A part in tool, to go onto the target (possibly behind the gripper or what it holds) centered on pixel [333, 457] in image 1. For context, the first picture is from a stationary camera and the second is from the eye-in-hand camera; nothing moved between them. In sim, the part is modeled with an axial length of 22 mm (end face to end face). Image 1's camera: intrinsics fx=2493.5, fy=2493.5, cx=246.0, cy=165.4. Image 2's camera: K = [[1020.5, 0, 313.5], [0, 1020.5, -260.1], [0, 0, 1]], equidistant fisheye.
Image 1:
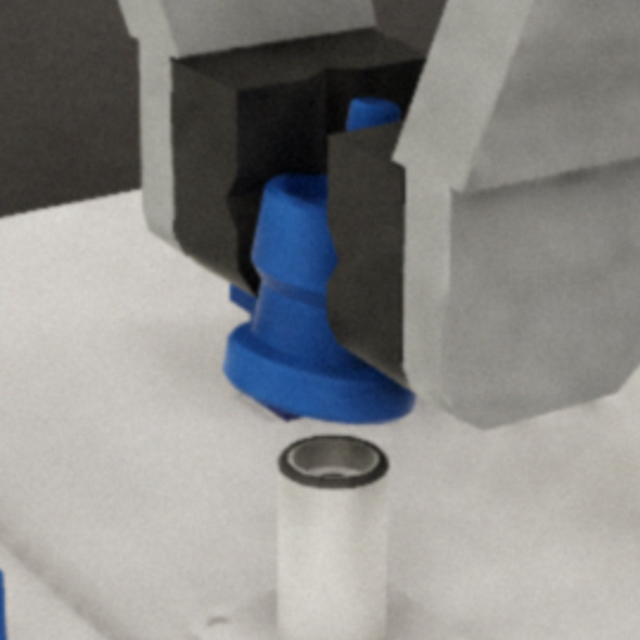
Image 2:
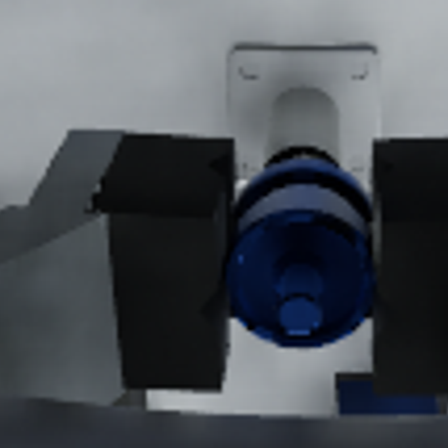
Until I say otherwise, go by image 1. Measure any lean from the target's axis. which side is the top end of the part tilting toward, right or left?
right

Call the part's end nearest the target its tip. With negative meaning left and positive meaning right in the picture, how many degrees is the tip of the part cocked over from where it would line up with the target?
-11°

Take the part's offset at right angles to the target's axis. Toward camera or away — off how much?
1 mm toward the camera.

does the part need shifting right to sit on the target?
yes

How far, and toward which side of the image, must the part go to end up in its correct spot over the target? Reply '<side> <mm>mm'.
right 1mm

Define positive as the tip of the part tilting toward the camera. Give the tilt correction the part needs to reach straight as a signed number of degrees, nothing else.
-8

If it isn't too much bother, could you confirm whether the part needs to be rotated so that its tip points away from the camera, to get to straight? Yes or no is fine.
Yes

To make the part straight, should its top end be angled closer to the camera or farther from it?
It should be angled closer to the camera.
